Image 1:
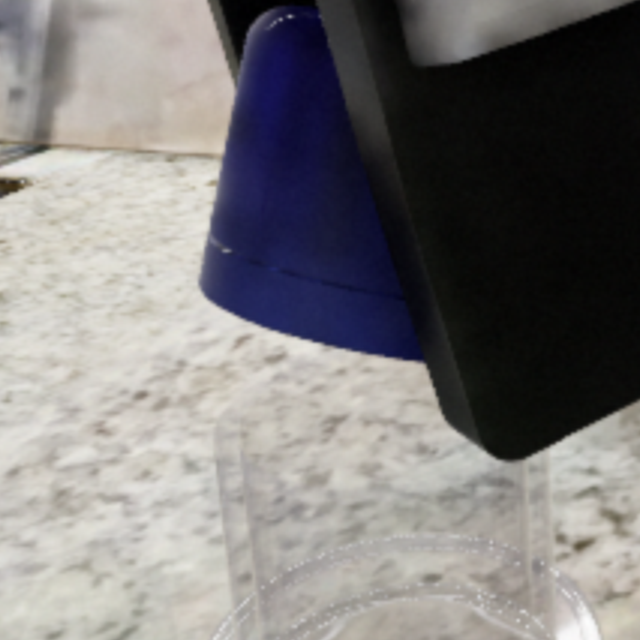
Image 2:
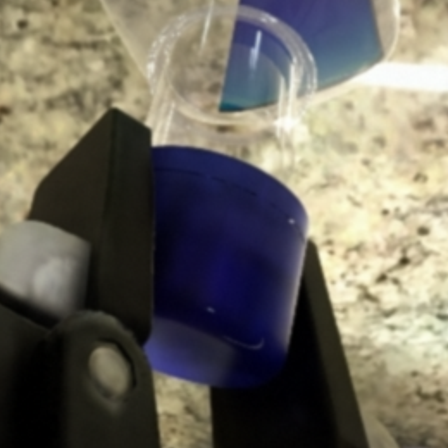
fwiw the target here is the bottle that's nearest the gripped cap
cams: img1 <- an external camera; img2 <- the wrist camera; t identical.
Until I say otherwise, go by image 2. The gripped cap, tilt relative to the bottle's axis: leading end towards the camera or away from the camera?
towards
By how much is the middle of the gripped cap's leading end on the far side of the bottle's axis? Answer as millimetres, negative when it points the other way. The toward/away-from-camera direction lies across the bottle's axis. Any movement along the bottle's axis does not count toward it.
3.8
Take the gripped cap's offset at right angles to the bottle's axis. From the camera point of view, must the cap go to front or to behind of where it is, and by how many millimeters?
To front, 3.8 mm
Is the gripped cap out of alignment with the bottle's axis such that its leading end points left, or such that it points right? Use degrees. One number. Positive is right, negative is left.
5
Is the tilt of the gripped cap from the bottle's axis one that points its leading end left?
no
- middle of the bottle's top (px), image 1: x=383, y=413
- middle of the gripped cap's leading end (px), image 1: x=402, y=313
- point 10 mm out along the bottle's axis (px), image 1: x=373, y=290
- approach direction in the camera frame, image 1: [0.04, 0.97, 0.22]
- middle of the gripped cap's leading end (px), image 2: x=209, y=201
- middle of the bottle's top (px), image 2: x=216, y=154
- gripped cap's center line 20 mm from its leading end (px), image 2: x=173, y=334
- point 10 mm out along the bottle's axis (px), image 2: x=208, y=200
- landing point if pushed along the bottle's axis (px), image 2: x=215, y=171
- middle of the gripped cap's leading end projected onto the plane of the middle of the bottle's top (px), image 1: x=408, y=391
